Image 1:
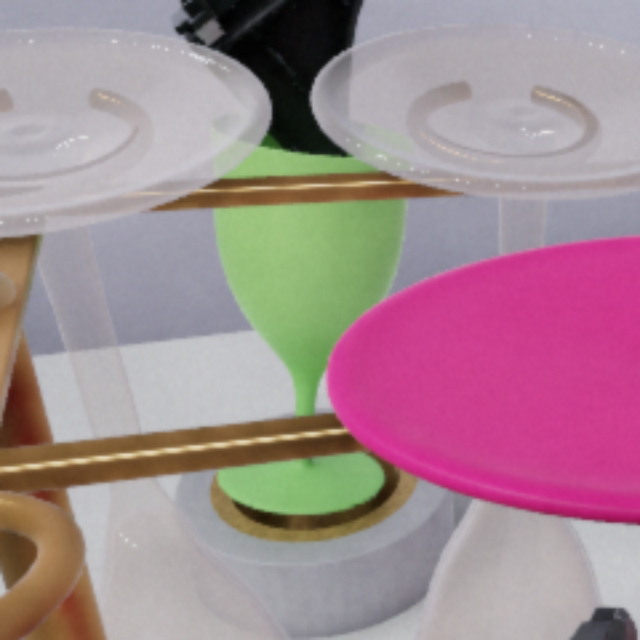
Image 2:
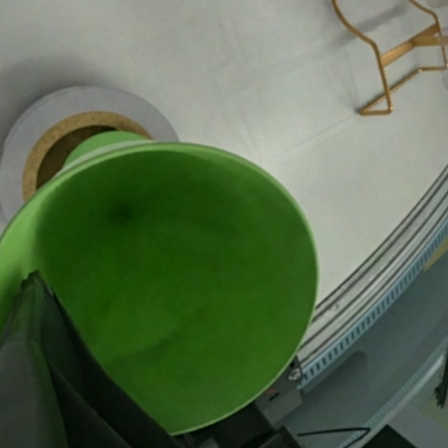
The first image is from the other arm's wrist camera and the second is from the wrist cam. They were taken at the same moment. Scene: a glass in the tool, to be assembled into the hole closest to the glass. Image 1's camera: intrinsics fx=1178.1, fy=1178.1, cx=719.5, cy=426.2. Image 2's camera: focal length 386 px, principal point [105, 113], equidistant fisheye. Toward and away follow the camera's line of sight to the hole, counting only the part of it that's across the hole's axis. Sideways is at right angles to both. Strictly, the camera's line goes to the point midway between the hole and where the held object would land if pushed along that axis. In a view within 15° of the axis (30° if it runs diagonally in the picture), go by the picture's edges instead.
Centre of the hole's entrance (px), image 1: [316, 478]
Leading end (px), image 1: [302, 477]
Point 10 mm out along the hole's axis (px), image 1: [314, 462]
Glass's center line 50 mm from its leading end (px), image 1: [306, 382]
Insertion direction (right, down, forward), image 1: [-0.08, 0.83, 0.56]
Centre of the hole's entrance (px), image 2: [96, 185]
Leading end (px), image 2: [117, 189]
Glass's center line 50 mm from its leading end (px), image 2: [123, 207]
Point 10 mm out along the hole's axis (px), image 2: [100, 189]
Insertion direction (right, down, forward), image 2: [-0.22, -0.07, 0.97]
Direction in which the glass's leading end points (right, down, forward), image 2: [-0.04, 0.01, 1.00]
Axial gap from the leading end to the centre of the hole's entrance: 9 mm
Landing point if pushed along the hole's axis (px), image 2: [113, 186]
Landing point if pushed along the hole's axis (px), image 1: [305, 492]
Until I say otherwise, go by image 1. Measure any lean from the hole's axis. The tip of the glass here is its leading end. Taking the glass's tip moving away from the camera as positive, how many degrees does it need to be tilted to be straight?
8°
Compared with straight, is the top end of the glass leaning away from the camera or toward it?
Away
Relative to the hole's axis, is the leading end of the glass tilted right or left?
Left
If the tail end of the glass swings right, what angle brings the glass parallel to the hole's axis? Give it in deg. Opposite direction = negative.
-9
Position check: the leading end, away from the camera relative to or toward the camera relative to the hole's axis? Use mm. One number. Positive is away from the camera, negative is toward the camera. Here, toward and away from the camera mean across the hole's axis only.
-10
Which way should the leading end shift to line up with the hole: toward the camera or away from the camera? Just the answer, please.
Away
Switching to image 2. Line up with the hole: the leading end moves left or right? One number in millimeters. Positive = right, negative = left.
-12
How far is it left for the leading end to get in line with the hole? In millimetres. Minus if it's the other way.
12
